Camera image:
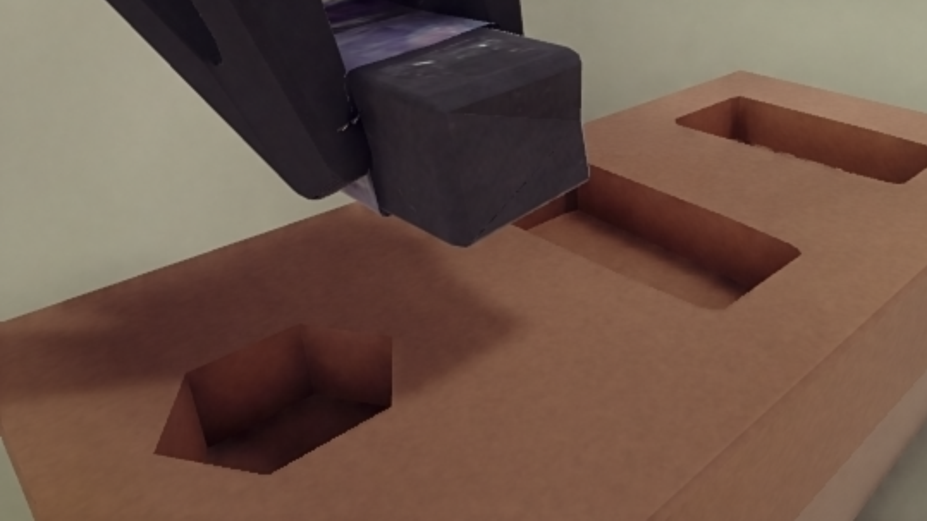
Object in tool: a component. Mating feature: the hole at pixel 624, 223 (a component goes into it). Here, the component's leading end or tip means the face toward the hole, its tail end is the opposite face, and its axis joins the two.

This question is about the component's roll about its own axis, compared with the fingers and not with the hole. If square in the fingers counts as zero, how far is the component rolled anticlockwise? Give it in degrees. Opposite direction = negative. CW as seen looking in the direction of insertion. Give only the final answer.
0
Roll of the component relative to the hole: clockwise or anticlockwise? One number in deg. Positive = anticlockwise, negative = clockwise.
0
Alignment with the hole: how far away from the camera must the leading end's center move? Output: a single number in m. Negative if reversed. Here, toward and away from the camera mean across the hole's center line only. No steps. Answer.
0.0104
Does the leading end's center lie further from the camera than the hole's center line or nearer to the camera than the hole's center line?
Nearer
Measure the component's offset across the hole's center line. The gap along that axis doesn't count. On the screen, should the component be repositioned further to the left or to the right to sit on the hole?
It should be repositioned further to the right.
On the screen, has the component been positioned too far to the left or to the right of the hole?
It has been positioned too far to the left.
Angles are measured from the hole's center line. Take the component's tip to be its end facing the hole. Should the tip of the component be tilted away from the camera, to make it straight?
No
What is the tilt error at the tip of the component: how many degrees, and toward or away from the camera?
3° away from the camera
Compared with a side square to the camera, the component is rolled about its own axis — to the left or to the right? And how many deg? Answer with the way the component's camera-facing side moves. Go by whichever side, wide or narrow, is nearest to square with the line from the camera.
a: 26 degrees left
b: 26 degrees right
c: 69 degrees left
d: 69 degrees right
b
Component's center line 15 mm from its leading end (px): (378, 29)
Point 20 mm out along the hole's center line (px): (621, 77)
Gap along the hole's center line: 0.0146 m
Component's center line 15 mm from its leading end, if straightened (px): (392, 26)
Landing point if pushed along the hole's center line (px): (426, 282)
